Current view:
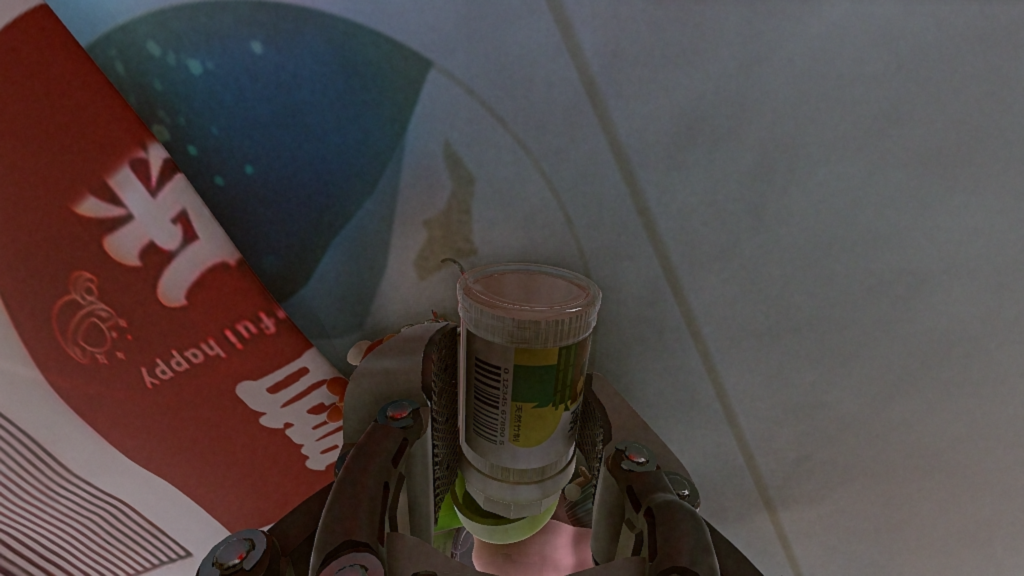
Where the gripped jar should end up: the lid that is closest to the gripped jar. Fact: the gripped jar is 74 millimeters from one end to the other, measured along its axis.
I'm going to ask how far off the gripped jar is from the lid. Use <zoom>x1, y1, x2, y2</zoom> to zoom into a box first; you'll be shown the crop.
<zoom>280, 166, 690, 576</zoom>
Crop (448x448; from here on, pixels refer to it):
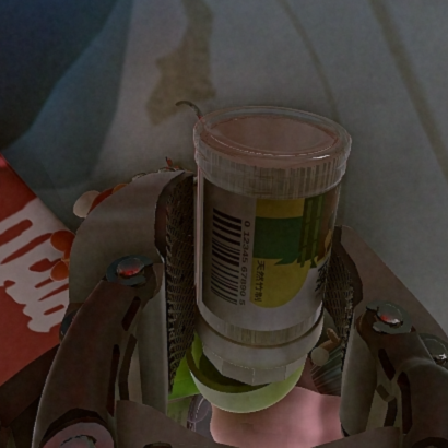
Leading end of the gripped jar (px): [255, 333]
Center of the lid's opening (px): [244, 334]
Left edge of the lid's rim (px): [191, 351]
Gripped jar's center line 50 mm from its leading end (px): [266, 204]
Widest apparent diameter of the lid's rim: 109 px
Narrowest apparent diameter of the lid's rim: 86 px
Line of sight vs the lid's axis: 43.5 degrees
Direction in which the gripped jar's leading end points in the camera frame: [-0.06, 0.93, 0.35]
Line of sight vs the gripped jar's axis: 42.4 degrees
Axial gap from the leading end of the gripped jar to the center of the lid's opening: 6.6 mm
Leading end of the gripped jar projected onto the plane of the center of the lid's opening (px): [259, 347]
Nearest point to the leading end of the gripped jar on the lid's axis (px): [241, 320]
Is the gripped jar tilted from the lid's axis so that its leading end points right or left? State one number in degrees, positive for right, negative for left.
-13.3
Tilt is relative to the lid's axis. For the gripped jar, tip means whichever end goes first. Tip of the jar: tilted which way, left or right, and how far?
13.3° to the left
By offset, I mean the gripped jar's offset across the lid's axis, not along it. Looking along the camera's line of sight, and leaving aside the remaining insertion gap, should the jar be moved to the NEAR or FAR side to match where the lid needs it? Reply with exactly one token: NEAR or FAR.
FAR
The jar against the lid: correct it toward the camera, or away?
away
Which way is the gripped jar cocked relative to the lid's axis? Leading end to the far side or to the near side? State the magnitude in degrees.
Far side, 2.9 degrees
